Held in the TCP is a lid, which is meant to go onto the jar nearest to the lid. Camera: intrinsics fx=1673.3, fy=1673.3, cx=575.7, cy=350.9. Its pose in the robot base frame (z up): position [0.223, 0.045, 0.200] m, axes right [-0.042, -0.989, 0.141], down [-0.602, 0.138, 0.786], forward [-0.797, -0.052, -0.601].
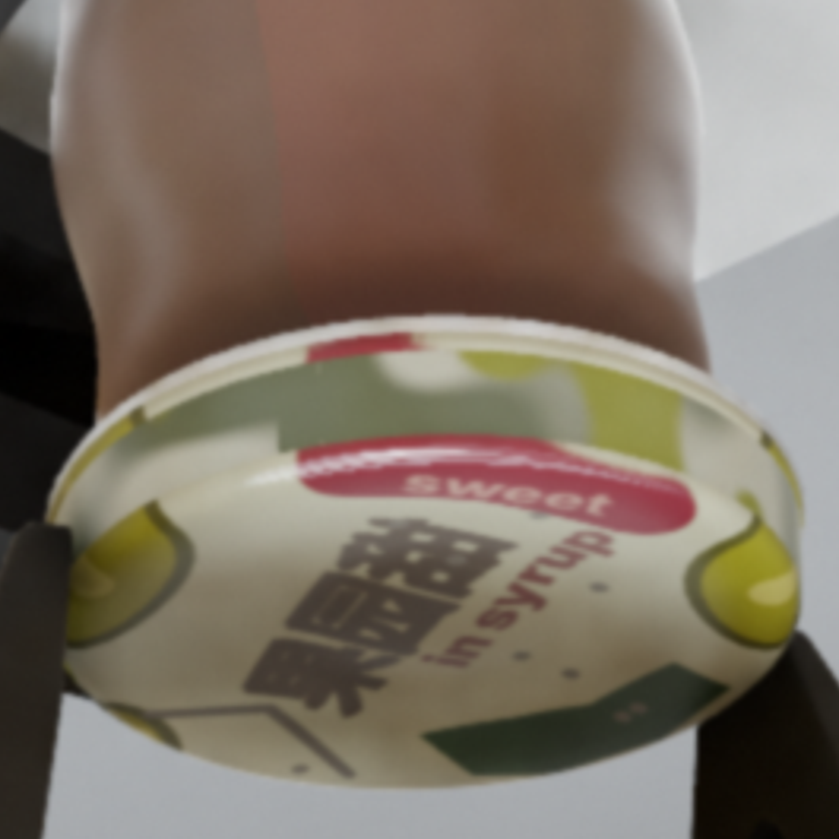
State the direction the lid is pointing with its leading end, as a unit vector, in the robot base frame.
[0.01, -0.07, -1.00]
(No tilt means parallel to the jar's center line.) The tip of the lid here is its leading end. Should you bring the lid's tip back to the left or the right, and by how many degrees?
The left, 4°
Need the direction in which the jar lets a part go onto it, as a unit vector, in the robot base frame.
[0.00, 0.00, -1.00]
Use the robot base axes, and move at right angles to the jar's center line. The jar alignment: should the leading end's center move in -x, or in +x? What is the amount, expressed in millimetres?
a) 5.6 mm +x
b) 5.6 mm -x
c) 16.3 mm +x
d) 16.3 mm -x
b
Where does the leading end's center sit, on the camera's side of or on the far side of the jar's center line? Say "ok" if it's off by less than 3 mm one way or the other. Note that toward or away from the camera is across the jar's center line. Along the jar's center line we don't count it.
camera's side
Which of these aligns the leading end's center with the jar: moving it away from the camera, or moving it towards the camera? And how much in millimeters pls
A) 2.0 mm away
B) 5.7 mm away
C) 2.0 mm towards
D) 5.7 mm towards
B
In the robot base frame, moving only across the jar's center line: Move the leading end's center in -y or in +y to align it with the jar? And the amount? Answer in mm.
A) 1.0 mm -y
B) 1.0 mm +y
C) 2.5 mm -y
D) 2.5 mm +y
B
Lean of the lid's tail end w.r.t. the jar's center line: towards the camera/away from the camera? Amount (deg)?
away, 1°
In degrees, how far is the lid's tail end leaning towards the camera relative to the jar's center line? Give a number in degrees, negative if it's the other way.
-1
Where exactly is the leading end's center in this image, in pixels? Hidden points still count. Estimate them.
(432, 538)
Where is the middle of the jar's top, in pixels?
(417, 471)
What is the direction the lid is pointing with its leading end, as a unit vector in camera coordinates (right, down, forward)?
[-0.07, -0.80, 0.60]
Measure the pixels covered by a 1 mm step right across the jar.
11.7
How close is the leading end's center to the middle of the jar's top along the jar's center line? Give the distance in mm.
10.3 mm
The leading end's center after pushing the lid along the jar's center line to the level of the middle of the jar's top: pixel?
(421, 432)
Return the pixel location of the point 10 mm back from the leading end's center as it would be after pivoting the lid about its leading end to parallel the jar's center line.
(444, 651)
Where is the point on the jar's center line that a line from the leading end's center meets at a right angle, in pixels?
(428, 575)
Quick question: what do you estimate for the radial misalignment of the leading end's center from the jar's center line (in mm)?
5.7 mm
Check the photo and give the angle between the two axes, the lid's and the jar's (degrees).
4°
